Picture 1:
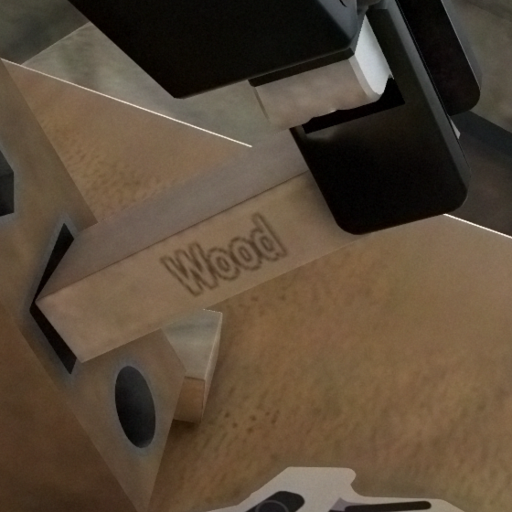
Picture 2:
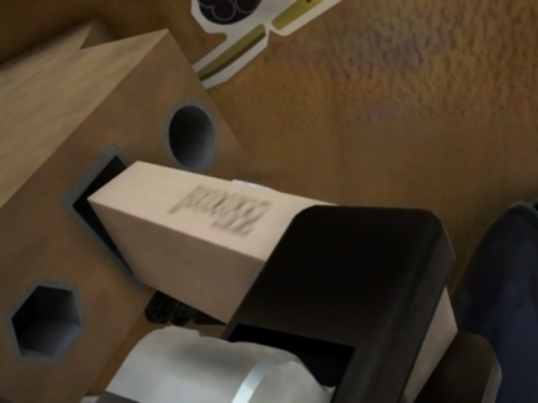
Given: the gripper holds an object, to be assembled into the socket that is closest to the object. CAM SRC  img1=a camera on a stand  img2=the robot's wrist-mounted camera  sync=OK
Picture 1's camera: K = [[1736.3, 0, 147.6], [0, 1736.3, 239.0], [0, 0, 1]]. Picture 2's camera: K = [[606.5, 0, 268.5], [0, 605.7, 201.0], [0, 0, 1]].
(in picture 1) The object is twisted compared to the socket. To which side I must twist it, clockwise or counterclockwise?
Counterclockwise
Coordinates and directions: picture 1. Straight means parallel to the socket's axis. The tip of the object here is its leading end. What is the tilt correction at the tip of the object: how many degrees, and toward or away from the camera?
7° toward the camera
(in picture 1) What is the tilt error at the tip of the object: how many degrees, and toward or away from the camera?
7° away from the camera
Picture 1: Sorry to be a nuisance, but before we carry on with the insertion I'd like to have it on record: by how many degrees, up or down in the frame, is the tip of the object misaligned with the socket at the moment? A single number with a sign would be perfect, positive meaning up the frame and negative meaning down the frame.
-9°
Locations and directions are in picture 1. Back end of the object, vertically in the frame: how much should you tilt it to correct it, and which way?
9°, down
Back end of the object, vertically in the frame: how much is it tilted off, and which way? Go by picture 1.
9°, up
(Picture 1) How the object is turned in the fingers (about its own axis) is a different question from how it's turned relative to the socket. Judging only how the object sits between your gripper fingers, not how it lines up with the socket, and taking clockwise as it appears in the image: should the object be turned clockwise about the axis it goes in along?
No
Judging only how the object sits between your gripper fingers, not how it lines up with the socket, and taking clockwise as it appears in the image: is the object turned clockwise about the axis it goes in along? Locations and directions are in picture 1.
Yes
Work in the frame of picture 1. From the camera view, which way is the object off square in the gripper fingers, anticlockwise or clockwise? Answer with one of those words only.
clockwise
